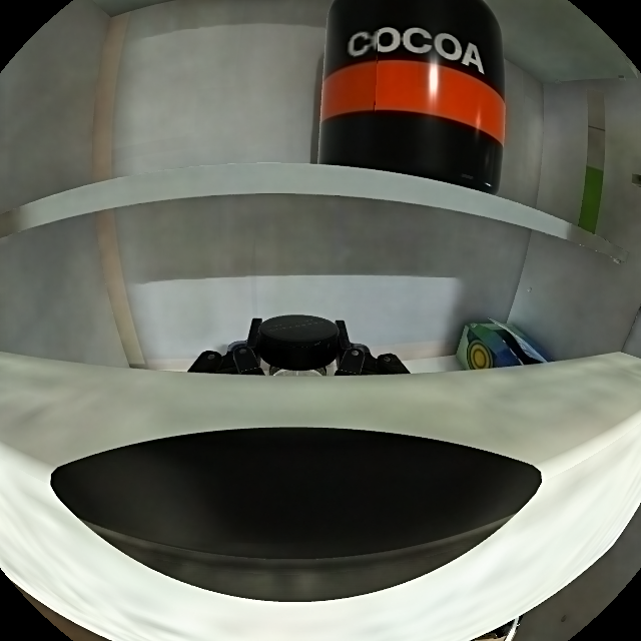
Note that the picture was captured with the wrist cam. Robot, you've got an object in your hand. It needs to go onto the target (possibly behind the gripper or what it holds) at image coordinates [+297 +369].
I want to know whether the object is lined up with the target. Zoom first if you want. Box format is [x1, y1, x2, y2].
[200, 280, 360, 440]
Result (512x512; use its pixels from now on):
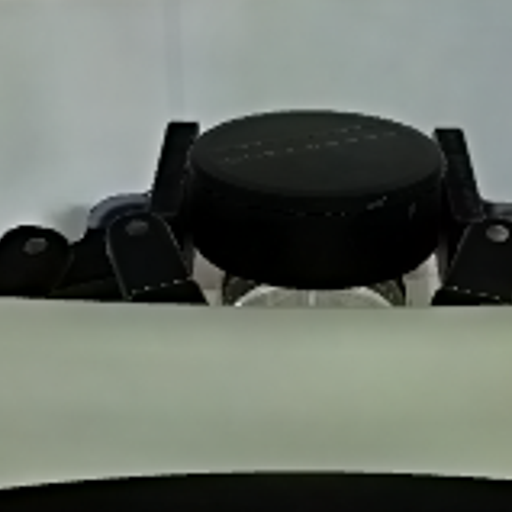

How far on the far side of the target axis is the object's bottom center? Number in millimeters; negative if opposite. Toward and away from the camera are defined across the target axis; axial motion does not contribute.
-13.8

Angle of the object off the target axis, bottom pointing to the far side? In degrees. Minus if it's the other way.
-9

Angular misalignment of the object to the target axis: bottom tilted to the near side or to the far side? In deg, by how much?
9 degrees to the near side
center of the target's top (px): (313, 287)
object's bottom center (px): (315, 230)
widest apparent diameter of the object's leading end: 250 px
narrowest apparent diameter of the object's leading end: 108 px
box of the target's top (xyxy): [216, 232, 412, 353]
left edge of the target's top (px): (215, 285)
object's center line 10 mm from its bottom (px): (315, 188)
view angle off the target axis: 52 degrees
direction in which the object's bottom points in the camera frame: [-0.05, 0.95, 0.32]
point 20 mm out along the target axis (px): (314, 220)
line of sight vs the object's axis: 64 degrees
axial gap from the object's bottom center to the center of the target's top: 26.6 mm
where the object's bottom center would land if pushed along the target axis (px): (313, 323)
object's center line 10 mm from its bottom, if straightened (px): (315, 191)
